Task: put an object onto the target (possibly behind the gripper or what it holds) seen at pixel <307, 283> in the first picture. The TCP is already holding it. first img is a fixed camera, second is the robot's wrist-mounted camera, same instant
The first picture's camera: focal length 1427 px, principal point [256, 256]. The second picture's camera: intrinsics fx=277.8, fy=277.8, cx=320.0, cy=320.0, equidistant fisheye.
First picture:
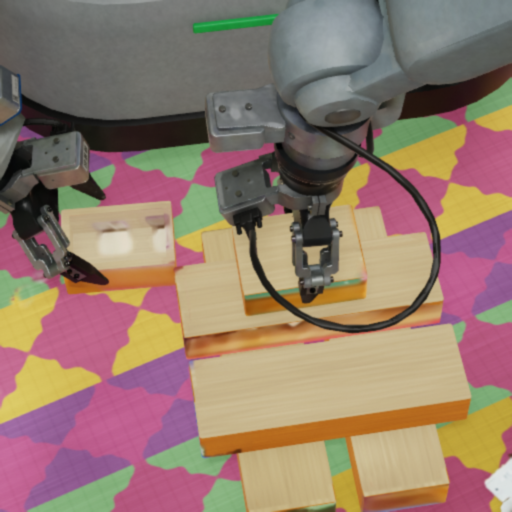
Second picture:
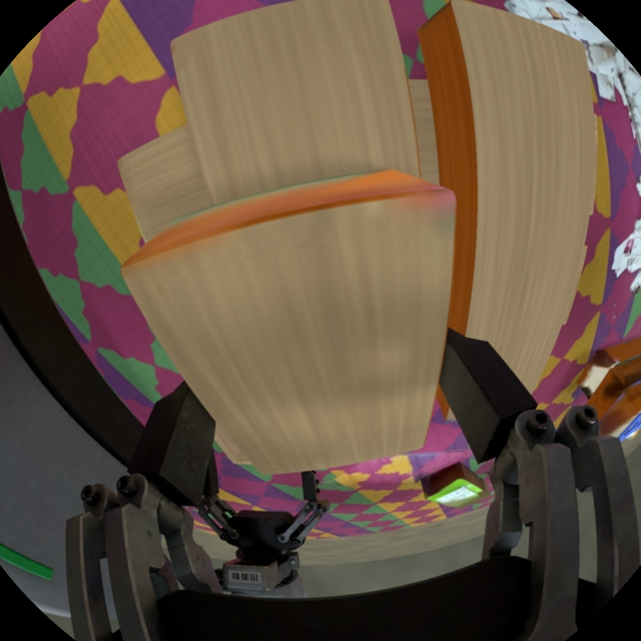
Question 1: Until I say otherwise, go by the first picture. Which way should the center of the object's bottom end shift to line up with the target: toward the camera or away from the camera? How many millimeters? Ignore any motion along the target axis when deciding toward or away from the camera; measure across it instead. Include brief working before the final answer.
The first picture: leading end at [299, 270], target at [307, 283]
The second picture: leading end at [313, 321], target at [336, 297]
Let g be the gap along the axis, d the offset away from the first picture's camera, and s the offset to the right in the first picture
s ≈ -7.7 mm
In the first picture it looks 11.4 mm out along the axis: 0.54 g + 0.84 d = 11.4
In the second picture it looks -10.7 mm across the axis (right is positive): -0.99 d + 0.15 s = -10.7
Solving: g = 6.1 mm, d = 9.6 mm
Final answer: Toward, 9.6 mm
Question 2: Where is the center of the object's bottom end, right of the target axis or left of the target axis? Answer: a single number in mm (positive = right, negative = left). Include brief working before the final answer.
Leading end at [299, 270], target at [307, 283]
Gap along the axis ≈ 6.2 mm
Pushed straight on, it lands at [299, 274]
Its miss has a component of 8.4 px left
Scale that way ≈ 1.09 px/mm
Offset = 8.4 / 1.09 = 7.7 mm
Final answer: -7.7
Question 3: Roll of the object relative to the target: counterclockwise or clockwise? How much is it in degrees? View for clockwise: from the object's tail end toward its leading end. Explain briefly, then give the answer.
Across its leading end, its midline runs from [239, 279] to [358, 262]
Matched to the target, that would run from [239, 280] to [358, 261]
So it's rolled about 0°
Final answer: 0°
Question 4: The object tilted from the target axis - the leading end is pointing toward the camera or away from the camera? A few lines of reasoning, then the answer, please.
If it were straight, the object would be seen about 33° from end-on
It's seen about 30° from end-on
Its tail end leans 33 - 30 = 3° toward the camera, so its leading end points away from the camera
Final answer: Away
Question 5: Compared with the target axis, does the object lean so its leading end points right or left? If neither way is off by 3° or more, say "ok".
ok
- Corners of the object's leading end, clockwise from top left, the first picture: [233, 244], [350, 226], [366, 298], [245, 316]
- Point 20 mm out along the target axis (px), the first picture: [307, 271]
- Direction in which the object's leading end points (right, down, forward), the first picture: [0.04, 0.51, 0.86]
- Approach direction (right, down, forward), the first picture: [0.02, 0.56, 0.83]
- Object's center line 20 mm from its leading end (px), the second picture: [316, 354]
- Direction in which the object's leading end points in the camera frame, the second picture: [-0.08, -0.59, 0.81]
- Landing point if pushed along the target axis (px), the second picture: [313, 313]
